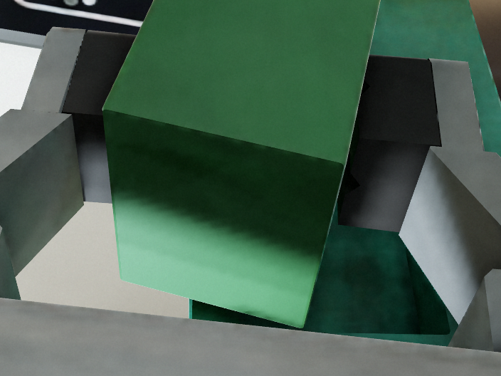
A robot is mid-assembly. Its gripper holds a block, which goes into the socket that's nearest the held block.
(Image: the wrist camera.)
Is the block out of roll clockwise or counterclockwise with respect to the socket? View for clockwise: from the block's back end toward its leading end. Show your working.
Across its leading end, its midline runs from (160,175) to (328,215)
Matched to the socket, that would run from (156,193) to (329,196)
So it's rolled about 15° clockwise
Answer: Clockwise

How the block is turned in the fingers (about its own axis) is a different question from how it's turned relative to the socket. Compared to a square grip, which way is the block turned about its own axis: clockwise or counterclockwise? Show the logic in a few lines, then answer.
Across its leading end, its midline runs from (160,175) to (328,215)
Square in the fingers, that would run from (156,186) to (330,203)
So it's rolled about 10° clockwise
Answer: Clockwise

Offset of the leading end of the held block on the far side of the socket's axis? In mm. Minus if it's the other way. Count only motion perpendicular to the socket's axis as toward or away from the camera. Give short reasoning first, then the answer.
Leading end at (242,195), socket at (330,209)
Gap along the axis ≈ 4.3 mm
Pushed straight in, it lands at (241,211)
Its miss has a component of 17.8 px to the near side
Scale that way ≈ 5.26 px/mm
Offset = 17.8 / 5.26 = 3.4 mm
Answer: -3.4

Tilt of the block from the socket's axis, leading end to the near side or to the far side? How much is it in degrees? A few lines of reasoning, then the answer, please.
Leading end at (242,195)
30 mm back along its center line: (257,54)
If it were straight, that would be at (256,52)
The difference has a component of 1.8 px to the near side
At about 5.68 px/mm, that's 1.8 / 5.68 = 0.3 mm
Its back end leans asin(0.3 / 30) = 1° that way, so its leading end points to the far side
Answer: Far side, 1°

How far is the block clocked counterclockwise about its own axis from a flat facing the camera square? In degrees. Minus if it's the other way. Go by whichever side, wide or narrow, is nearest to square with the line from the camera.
-9

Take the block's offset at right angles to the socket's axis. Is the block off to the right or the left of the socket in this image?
The left

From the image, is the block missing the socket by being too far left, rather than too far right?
Yes
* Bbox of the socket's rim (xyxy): [232, 108, 451, 334]
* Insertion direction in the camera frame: [0.00, 0.65, 0.76]
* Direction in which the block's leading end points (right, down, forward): [0.00, 0.65, 0.76]
